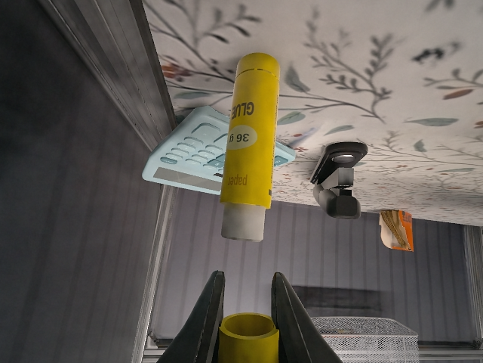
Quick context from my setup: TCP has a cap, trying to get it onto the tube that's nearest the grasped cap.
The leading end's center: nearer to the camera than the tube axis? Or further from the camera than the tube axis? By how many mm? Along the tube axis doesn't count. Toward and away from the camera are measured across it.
Can't tell exactly from this view: somewhere between 8.0 mm nearer and 16.0 mm further. I'd look again from closer, or from another side.

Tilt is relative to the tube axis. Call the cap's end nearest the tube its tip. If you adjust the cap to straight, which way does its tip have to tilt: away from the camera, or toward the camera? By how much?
Toward the camera, 2 degrees

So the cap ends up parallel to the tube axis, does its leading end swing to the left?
no
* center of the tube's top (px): (241, 239)
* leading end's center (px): (249, 324)
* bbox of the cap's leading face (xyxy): [218, 312, 279, 339]
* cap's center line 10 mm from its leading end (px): (249, 351)
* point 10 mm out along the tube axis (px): (239, 261)
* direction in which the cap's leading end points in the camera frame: [0.00, -0.97, 0.25]
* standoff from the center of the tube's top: 34.2 mm
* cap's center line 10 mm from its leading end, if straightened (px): (246, 351)
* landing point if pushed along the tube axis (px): (256, 240)
